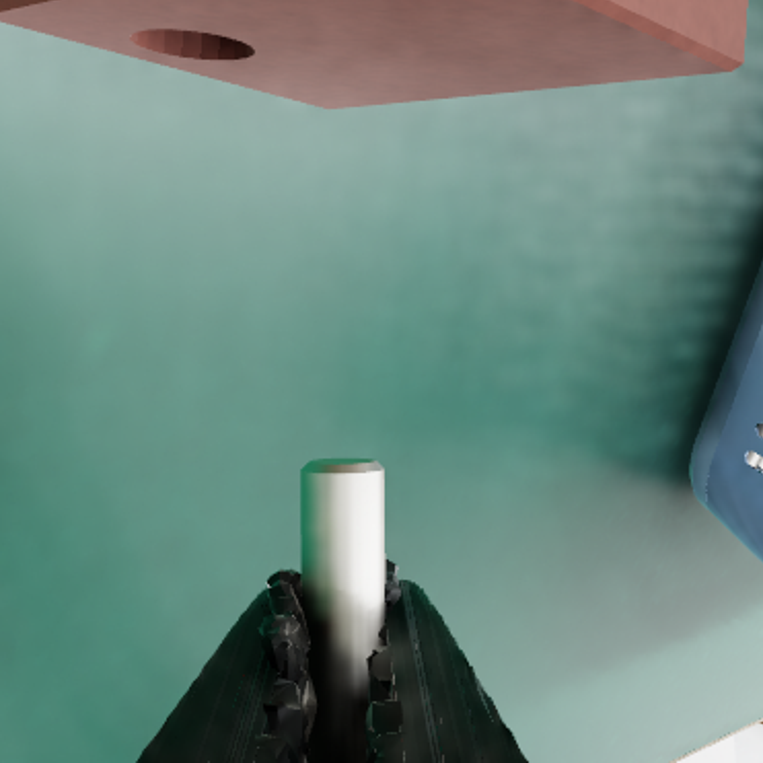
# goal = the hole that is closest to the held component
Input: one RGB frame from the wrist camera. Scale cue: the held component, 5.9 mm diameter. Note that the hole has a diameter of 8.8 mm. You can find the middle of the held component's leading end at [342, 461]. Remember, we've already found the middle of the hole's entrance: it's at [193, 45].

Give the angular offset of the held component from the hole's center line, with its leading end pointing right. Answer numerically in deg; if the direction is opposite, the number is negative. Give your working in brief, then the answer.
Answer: Leading end at [342, 461]
20 mm back along its center line: [344, 741]
If it were straight, that would be at [320, 740]
The difference has a component of 23.5 px right
At about 13.94 px/mm, that's 23.5 / 13.94 = 1.7 mm
Its tail end leans asin(1.7 / 20) = 5° that way, so its leading end points left
Answer: -5
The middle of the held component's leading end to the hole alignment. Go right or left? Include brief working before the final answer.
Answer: Leading end at [342, 461], hole at [193, 45]
Gap along the axis ≈ 28.9 mm
Pushed straight in, it lands at [374, 62]
Its miss has a component of 181.8 px right
Scale that way ≈ 14.0 px/mm
Offset = 181.8 / 14.0 = 13.0 mm
Answer: Left
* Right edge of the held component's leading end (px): [384, 460]
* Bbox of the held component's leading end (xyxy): [301, 457, 383, 465]
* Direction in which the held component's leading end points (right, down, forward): [-0.01, -1.00, 0.02]
